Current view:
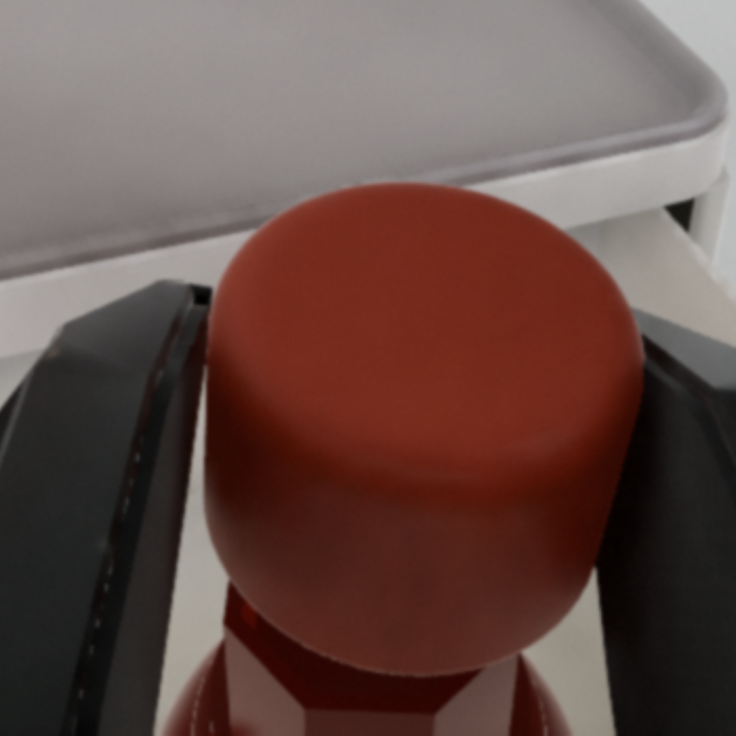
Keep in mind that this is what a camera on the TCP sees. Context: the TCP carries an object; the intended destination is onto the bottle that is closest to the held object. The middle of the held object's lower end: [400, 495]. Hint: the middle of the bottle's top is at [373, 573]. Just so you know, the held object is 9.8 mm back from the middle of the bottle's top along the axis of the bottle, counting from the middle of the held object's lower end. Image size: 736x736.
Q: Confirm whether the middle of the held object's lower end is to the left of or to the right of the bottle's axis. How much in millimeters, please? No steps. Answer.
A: 2 mm right
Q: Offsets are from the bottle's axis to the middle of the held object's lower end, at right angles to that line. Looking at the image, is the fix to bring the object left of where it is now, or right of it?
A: The fix is to bring it left.
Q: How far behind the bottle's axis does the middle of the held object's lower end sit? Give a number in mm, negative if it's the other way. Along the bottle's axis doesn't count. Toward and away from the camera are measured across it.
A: 0
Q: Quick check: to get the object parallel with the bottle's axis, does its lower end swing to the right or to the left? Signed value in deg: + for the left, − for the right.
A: -4
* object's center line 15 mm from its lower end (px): [422, 355]
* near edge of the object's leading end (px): [396, 679]
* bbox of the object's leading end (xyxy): [204, 352, 597, 679]
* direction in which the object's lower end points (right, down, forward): [-0.07, 0.84, 0.54]
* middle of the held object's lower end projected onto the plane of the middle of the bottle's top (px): [397, 576]
